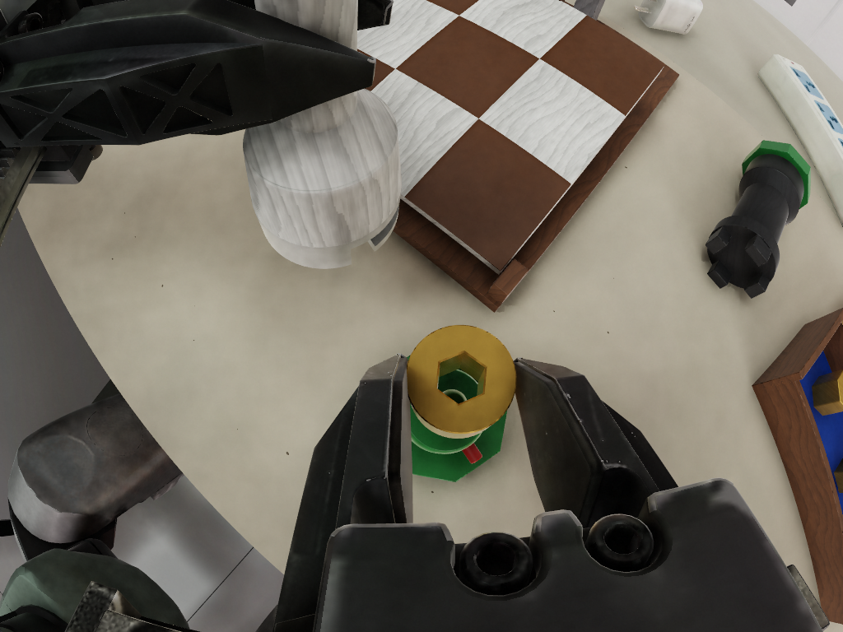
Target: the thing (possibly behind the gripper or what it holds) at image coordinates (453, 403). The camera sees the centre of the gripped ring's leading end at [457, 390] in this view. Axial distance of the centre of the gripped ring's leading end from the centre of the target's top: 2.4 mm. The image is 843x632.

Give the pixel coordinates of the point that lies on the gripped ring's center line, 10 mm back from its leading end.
[459, 383]

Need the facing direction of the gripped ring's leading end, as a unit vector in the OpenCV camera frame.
[0.03, 0.35, 0.94]

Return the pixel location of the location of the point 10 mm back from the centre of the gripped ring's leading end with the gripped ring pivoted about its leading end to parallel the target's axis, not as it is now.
[463, 385]

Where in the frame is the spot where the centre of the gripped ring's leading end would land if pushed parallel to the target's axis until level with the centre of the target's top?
[456, 391]

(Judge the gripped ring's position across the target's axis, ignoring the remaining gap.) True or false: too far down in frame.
False

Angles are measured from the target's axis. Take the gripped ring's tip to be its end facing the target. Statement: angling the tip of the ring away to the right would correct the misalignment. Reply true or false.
false

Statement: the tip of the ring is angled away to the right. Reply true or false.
true

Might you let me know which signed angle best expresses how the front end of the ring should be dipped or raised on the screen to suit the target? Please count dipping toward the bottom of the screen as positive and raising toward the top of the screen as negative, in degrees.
-2°

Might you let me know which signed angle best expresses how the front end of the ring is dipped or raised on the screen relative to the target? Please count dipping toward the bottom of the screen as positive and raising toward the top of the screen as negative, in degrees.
+2°
